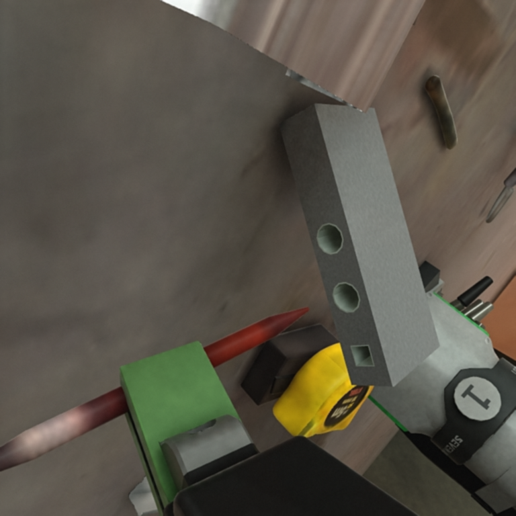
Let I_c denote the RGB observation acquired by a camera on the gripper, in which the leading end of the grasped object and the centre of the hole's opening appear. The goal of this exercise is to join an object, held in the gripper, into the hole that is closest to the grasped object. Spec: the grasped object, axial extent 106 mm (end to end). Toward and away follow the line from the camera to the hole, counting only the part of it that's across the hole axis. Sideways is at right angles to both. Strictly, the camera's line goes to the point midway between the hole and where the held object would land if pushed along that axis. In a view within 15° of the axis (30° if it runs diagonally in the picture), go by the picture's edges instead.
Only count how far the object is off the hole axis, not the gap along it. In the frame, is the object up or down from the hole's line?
It's up from the line in the frame.

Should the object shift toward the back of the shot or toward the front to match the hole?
Toward the front

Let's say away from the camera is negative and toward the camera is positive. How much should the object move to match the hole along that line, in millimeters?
+2.4 mm

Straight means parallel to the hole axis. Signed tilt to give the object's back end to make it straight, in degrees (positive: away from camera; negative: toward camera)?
-11°
